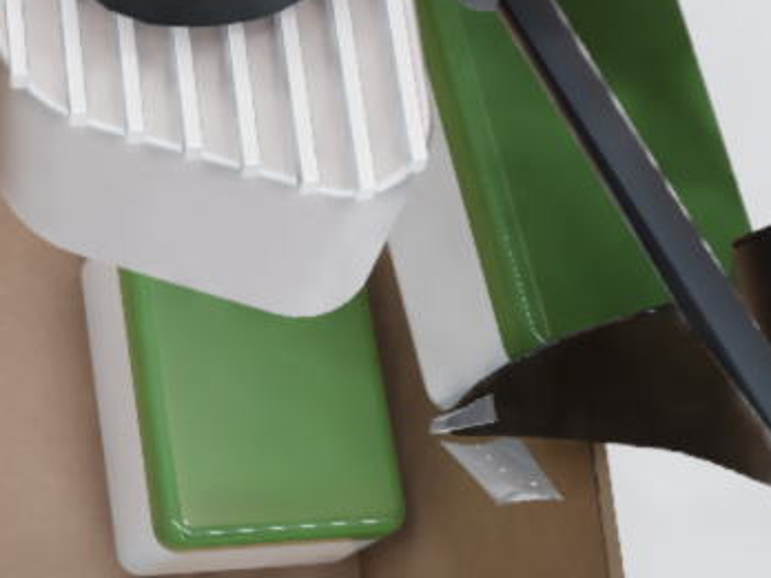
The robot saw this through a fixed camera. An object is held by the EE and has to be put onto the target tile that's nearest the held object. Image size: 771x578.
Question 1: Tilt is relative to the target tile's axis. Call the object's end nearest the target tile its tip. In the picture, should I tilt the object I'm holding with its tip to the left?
No
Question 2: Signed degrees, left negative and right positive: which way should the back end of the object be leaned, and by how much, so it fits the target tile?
-7°
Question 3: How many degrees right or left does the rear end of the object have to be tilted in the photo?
7° left.
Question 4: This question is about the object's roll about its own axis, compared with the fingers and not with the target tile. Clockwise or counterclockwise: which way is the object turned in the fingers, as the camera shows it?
counterclockwise
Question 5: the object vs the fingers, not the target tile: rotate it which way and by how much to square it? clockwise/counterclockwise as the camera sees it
clockwise, 7°
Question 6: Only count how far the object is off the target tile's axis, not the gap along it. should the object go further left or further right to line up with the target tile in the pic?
further left
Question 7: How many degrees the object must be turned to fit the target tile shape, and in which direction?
6° clockwise
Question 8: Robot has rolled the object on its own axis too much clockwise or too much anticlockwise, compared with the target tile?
anticlockwise
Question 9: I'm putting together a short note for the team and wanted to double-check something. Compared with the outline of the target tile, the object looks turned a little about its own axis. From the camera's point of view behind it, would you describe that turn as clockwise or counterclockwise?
Counterclockwise
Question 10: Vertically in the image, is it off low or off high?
High
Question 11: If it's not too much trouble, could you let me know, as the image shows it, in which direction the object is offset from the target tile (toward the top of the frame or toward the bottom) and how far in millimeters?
Toward the top of the frame, 5 mm
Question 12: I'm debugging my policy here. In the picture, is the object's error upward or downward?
Upward
